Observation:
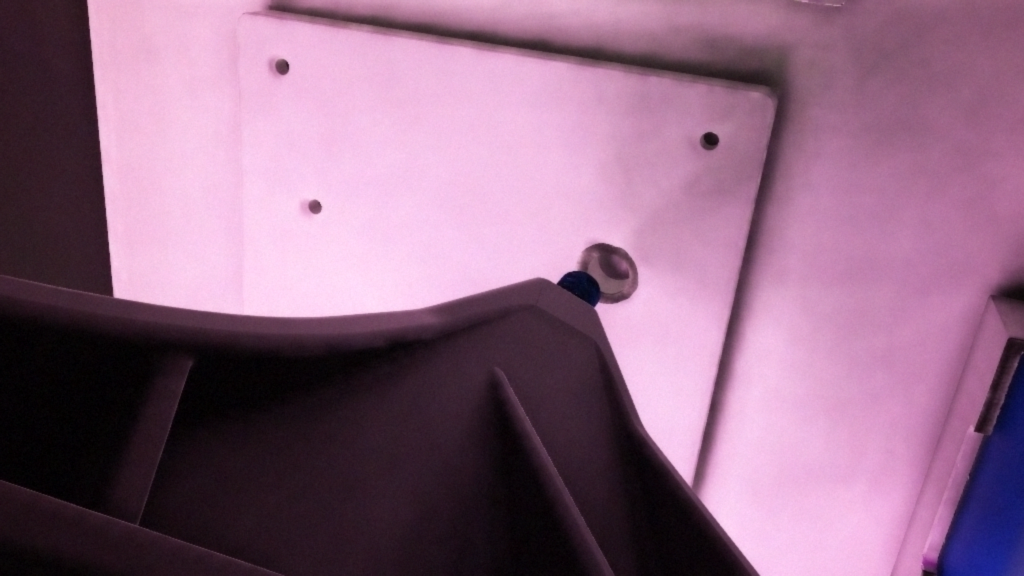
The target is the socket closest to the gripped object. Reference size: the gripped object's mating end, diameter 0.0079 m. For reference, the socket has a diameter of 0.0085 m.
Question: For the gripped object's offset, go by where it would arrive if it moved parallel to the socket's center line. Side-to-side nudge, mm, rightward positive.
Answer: 1 mm

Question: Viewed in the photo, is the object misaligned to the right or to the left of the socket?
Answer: Left

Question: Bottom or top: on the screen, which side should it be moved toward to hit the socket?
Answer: bottom

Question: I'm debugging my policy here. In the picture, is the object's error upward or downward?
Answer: Upward
